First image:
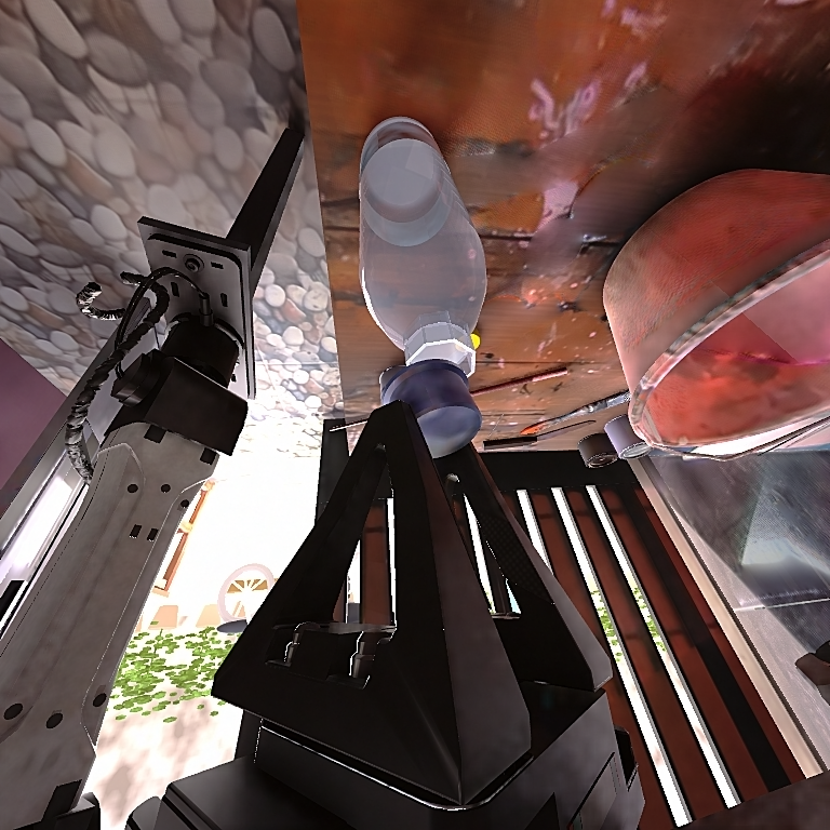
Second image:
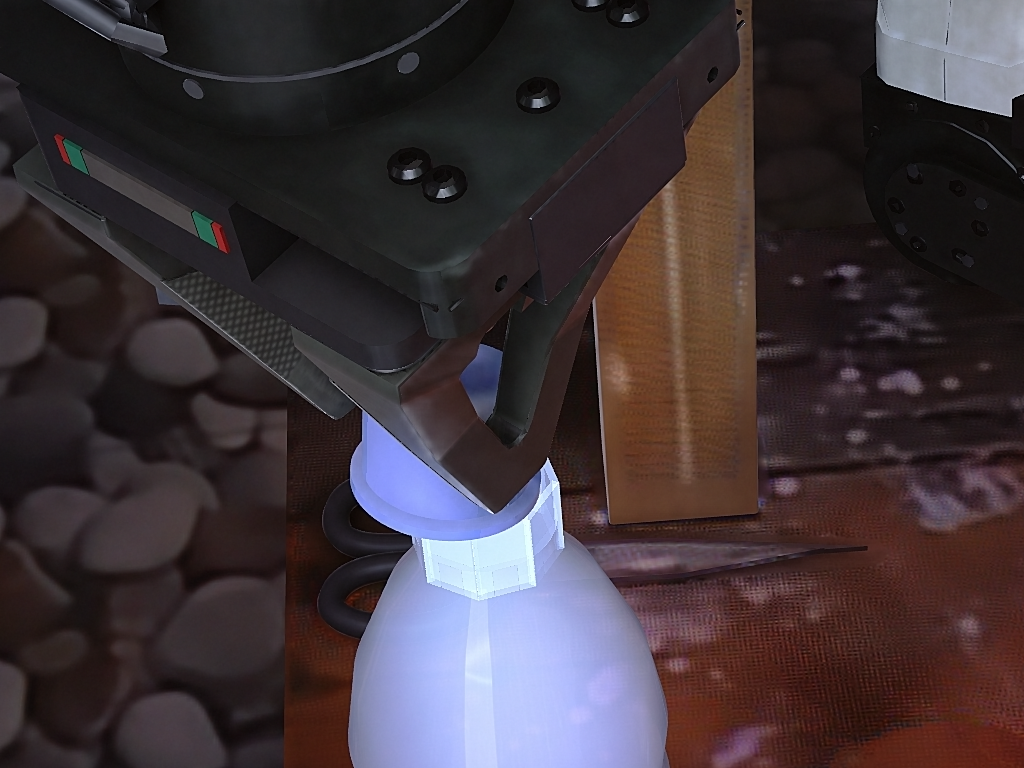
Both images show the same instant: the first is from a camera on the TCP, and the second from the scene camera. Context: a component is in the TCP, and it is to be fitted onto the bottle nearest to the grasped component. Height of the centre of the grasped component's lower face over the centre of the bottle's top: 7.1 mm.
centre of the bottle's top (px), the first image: (441, 367)
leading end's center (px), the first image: (425, 393)
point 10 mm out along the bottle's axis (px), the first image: (445, 387)
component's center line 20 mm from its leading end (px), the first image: (441, 434)
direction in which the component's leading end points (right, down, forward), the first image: [-0.25, -0.74, 0.62]
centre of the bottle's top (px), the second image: (481, 480)
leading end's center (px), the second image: (445, 480)
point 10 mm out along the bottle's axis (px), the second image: (476, 438)
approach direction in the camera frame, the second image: [0.07, 0.76, 0.65]
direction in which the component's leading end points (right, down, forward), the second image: [-0.07, 0.81, 0.59]
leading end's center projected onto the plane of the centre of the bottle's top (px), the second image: (448, 509)
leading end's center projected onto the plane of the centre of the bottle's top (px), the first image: (423, 379)
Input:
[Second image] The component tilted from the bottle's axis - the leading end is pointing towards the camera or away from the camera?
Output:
towards
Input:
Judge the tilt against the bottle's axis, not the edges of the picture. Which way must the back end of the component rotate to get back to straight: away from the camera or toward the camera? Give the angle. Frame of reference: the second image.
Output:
Toward the camera, 4°
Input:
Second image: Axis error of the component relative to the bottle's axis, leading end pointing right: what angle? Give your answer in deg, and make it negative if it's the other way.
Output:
-9
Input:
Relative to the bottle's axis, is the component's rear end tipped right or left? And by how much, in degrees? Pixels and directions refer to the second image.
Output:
right, 9 deg
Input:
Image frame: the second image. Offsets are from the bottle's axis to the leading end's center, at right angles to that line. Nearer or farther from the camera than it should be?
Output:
nearer
